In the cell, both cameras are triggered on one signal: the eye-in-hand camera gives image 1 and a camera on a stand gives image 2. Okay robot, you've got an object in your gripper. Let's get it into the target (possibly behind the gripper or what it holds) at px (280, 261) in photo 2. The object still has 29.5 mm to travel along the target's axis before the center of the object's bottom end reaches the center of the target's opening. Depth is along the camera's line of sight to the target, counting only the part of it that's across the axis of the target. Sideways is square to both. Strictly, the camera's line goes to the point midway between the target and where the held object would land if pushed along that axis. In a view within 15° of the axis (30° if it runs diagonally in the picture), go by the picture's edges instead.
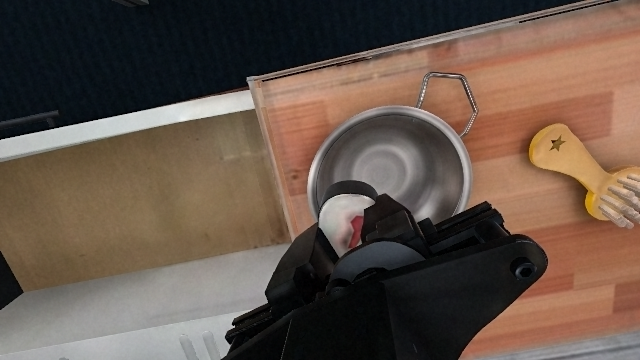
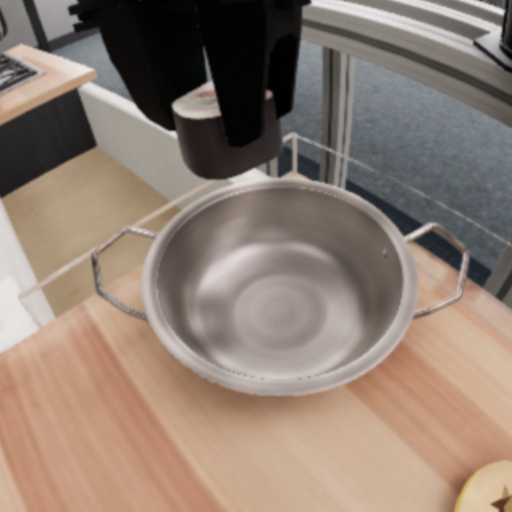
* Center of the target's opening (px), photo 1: (389, 189)
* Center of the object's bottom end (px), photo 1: (352, 212)
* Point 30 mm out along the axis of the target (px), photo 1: (403, 209)
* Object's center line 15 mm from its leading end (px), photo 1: (352, 225)
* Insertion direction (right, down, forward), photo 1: [-0.03, -0.30, 0.95]
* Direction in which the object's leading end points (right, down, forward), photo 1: [0.09, -0.28, 0.95]
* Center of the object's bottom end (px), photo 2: (233, 155)
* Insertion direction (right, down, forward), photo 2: [0.20, 0.69, 0.70]
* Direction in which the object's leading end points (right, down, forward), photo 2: [0.23, 0.76, 0.60]
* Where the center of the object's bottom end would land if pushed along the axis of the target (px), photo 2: (241, 221)
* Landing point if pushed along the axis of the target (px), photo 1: (346, 192)

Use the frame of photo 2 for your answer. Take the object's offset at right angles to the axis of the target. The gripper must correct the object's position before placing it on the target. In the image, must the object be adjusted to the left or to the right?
To the right

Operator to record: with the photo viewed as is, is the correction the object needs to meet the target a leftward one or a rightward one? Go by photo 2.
Rightward

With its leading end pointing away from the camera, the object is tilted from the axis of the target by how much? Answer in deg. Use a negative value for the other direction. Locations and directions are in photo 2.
-7

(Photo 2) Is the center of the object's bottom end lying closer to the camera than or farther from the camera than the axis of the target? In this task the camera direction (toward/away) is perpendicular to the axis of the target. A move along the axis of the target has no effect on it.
Farther

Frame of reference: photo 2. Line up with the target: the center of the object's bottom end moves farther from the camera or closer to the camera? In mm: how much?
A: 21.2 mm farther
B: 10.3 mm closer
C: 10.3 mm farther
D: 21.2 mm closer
D

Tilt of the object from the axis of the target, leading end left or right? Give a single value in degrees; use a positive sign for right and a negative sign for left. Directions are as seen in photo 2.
+2

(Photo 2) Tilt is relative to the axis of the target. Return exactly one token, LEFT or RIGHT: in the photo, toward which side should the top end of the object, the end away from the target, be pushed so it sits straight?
RIGHT

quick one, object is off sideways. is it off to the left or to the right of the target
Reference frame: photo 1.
to the left

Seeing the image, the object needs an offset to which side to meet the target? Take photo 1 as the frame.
The right
